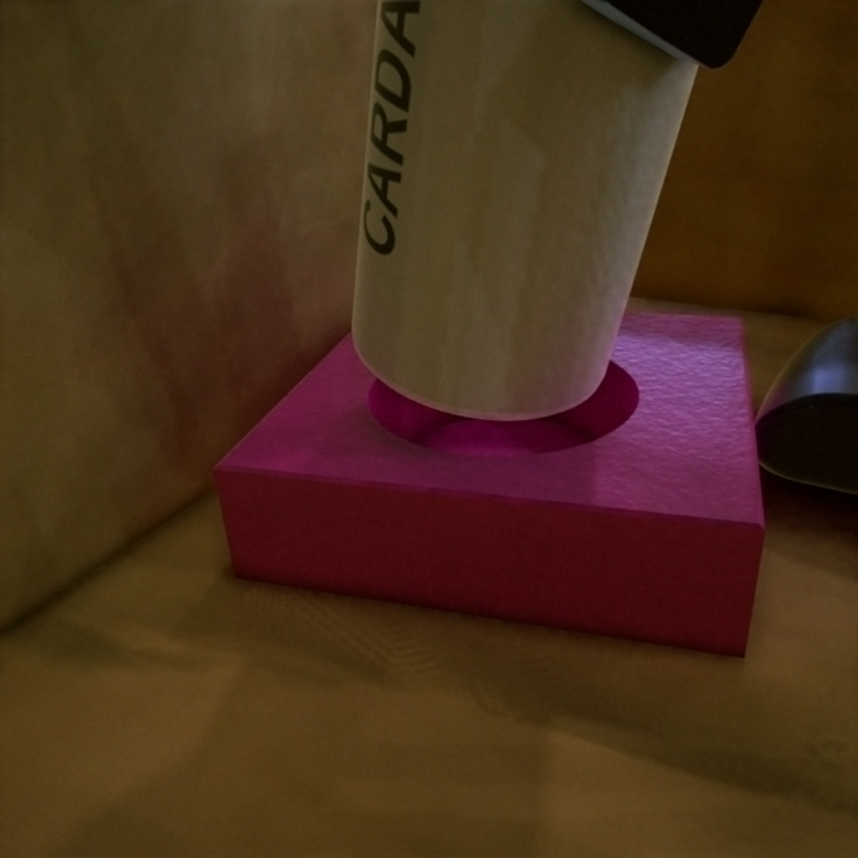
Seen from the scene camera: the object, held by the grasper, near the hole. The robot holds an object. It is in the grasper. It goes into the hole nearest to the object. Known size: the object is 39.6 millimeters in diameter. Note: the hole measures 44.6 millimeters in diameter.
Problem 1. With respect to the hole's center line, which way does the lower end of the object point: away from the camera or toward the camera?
away
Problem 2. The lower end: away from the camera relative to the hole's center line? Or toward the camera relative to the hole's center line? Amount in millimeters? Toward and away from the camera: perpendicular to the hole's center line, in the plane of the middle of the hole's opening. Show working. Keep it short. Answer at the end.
Lower end at (478, 348), hole at (501, 389)
Gap along the axis ≈ 9.5 mm
Pushed straight in, it lands at (479, 403)
Its miss has a component of 12.7 px toward the camera
Scale that way ≈ 2.64 px/mm
Offset = 12.7 / 2.64 = 4.8 mm
Final answer: 4.8 mm toward
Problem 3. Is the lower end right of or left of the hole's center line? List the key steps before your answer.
Lower end at (478, 348), hole at (501, 389)
Gap along the axis ≈ 9.5 mm
Pushed straight in, it lands at (479, 403)
Its miss has a component of 22.2 px left
Scale that way ≈ 6.12 px/mm
Offset = 22.2 / 6.12 = 3.6 mm
Final answer: left
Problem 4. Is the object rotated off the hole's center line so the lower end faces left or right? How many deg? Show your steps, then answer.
Lower end at (478, 348)
30 mm back along its center line: (513, 158)
If it were straight, that would be at (472, 148)
The difference has a component of 40.9 px right
At about 7.33 px/mm, that's 40.9 / 7.33 = 5.6 mm
Its top leans asin(5.6 / 30) = 11° that way, so its lower end points left
Final answer: 11° left
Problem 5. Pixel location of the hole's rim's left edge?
(368, 393)
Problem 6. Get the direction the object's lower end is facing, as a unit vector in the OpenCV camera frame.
[-0.13, 0.79, 0.60]
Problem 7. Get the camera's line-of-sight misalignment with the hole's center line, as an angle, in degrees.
65
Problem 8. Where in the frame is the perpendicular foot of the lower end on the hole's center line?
(500, 336)
